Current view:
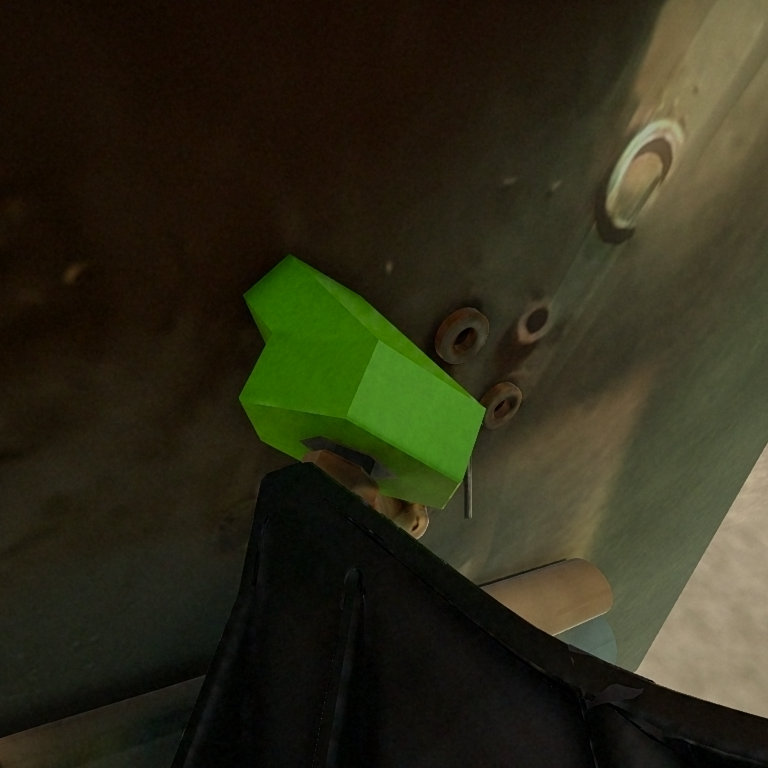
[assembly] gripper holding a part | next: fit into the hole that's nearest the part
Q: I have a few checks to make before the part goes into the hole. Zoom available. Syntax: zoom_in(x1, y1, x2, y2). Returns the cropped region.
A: zoom_in(290, 380, 440, 530)
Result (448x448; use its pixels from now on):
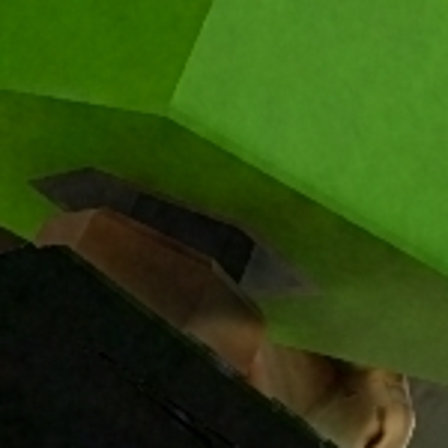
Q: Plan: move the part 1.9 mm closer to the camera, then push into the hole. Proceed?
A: No. That move goes the wrong way. Tilt the part's tail end 5° right, pivoting on its leading end. Move the part 1.9 mm farther from the camera. Then push it straight in.
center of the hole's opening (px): [174, 237]
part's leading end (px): [162, 260]
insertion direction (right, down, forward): [0.35, -0.86, 0.37]
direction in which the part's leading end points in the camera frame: [0.43, -0.82, 0.38]
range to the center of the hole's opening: 13.7 cm
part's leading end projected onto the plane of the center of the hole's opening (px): [175, 231]
